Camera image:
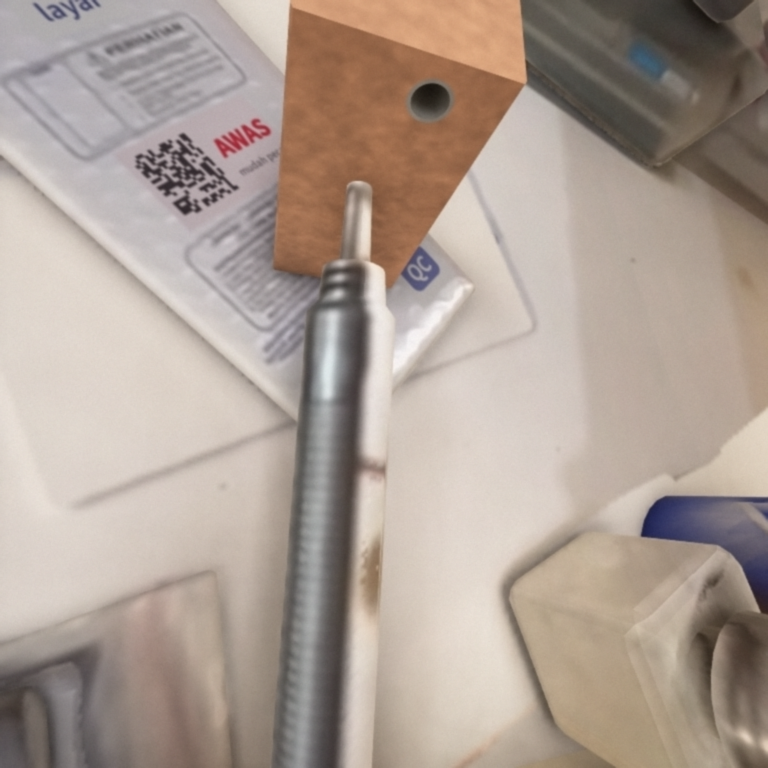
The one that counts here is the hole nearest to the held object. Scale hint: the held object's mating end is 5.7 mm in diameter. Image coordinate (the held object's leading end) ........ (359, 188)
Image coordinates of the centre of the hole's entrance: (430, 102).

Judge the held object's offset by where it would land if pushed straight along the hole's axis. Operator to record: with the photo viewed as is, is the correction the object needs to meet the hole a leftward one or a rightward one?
Rightward
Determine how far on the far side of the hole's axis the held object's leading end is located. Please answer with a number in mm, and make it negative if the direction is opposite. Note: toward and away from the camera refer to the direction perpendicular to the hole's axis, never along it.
12.3
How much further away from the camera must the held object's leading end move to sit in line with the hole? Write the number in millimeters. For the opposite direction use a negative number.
-12.3
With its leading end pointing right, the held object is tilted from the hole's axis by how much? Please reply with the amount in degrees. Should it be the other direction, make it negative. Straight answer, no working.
2
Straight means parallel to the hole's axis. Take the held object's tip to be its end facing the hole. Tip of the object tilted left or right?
Right
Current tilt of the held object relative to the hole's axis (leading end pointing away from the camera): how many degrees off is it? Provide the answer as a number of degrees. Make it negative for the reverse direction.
-8
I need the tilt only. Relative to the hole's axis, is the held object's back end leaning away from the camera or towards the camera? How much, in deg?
away, 8°
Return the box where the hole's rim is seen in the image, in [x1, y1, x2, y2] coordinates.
[410, 83, 450, 119]
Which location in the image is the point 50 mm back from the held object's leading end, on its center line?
(342, 444)
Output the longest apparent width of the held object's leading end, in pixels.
26 px
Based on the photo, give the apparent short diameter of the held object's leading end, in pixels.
15 px
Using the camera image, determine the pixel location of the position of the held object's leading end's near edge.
(358, 180)
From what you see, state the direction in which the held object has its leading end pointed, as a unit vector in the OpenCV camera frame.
[0.06, -0.99, 0.11]
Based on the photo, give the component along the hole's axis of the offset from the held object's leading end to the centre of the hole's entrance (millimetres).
7.4 mm
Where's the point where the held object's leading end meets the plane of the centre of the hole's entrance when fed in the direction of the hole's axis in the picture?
(360, 157)
